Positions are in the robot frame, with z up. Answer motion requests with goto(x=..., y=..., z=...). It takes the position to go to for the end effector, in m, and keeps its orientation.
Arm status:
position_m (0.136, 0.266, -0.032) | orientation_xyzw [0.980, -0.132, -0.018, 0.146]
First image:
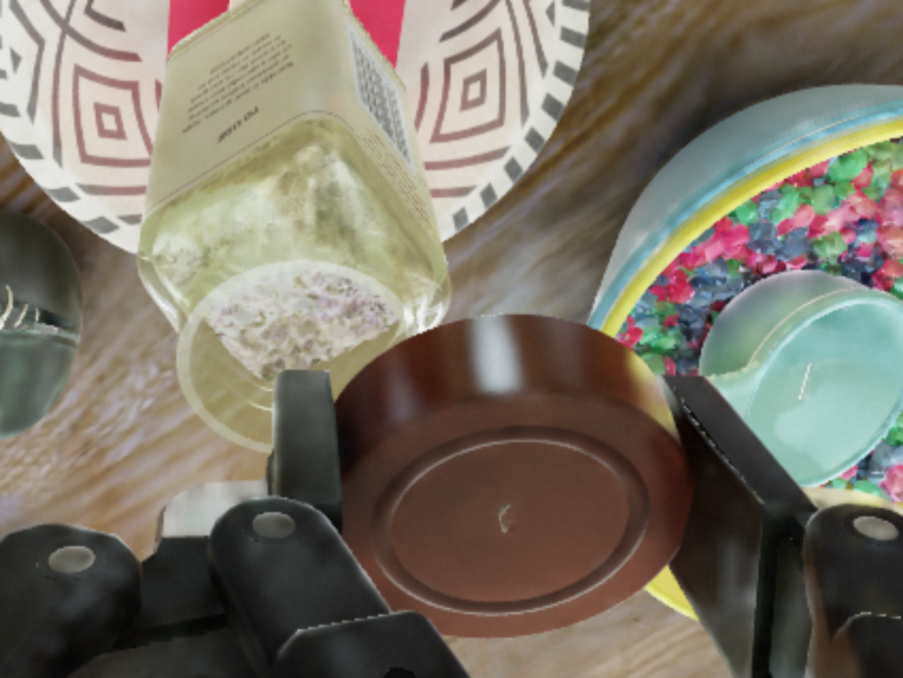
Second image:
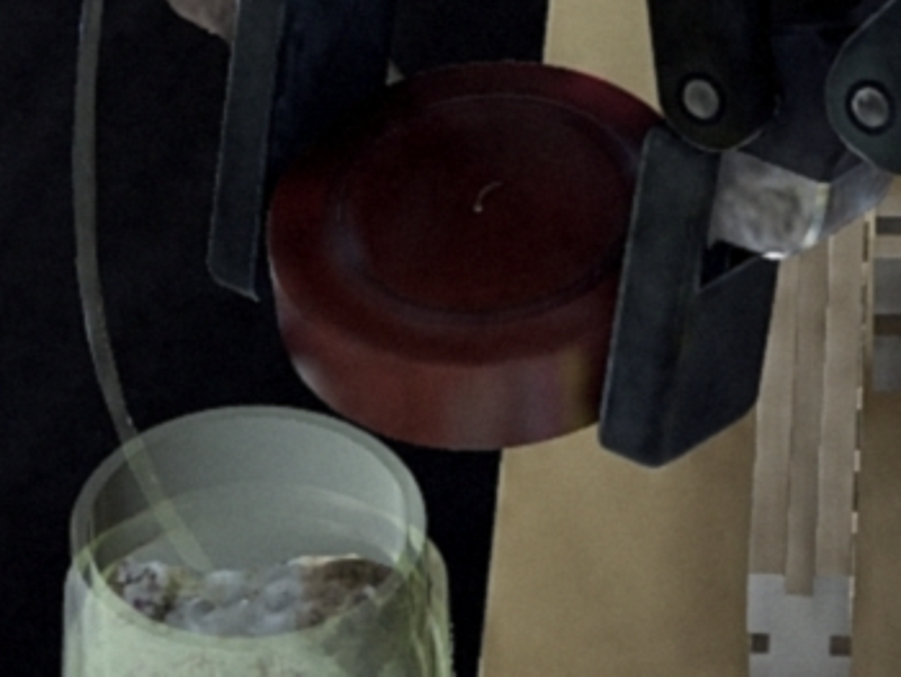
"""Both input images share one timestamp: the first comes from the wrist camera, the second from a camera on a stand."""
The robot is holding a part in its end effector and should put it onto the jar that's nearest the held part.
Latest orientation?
[0.980, -0.132, -0.018, 0.146]
